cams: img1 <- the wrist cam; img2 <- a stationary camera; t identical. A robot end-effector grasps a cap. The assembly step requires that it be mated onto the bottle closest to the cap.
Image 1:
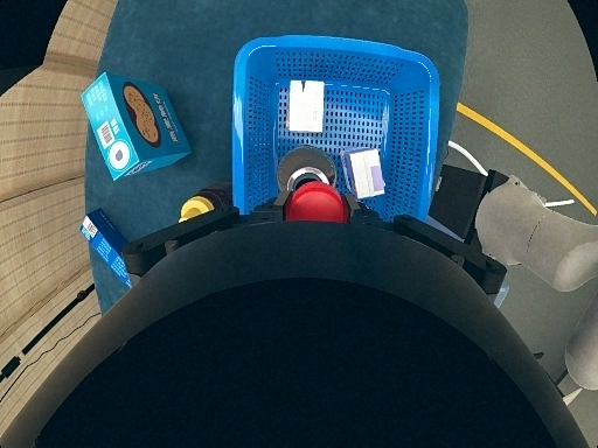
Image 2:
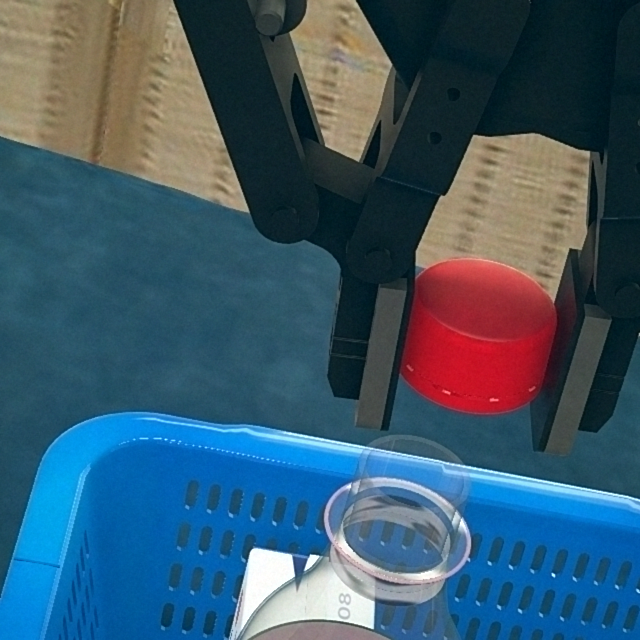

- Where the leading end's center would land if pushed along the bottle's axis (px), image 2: (432, 480)
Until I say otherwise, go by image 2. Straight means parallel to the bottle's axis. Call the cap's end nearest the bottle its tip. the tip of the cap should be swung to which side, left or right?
left
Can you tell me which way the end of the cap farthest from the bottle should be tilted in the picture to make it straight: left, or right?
Right
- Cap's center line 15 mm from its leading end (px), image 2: (483, 306)
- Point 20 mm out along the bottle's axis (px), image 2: (437, 401)
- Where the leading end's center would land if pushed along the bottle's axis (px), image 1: (314, 195)
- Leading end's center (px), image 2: (468, 364)
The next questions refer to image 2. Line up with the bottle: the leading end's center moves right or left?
Left
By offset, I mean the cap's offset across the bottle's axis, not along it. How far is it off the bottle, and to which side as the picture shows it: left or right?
4 mm to the right
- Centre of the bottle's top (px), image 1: (309, 192)
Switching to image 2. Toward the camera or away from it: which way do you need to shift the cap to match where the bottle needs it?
Away
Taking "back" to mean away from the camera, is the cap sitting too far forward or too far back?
too far forward
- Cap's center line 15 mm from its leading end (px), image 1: (316, 214)
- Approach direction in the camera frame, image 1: [0.01, -0.32, 0.95]
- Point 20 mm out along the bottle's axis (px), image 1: (309, 199)
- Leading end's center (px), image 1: (316, 206)
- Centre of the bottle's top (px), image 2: (415, 472)
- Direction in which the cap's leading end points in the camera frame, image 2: [-0.14, 0.79, 0.60]
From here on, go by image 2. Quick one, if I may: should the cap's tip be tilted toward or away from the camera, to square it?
Toward
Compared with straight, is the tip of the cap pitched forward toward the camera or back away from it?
The tip is pitched back away from the camera.
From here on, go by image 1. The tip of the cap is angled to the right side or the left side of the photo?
It is angled to the right side.
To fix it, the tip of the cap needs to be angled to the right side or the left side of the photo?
It needs to be angled to the left side.
